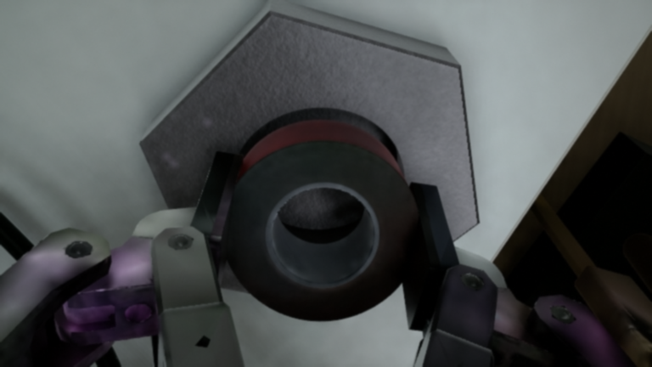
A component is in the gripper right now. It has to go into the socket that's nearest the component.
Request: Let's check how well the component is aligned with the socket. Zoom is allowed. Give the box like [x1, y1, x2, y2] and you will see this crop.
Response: [160, 17, 510, 367]
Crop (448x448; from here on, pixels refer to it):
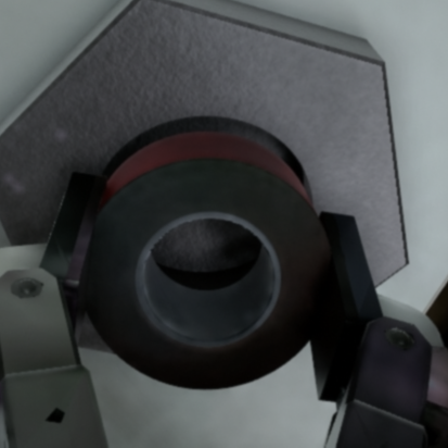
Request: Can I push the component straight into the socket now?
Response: No. Tilt the component's rear end 11 degrees away from the viewer, pivoting on its leading end. Then push it straight in.
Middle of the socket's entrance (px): (204, 217)
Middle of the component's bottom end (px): (204, 238)
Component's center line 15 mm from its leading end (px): (206, 263)
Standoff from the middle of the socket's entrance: 10.3 mm
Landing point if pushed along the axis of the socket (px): (202, 216)
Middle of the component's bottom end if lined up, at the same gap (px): (206, 239)
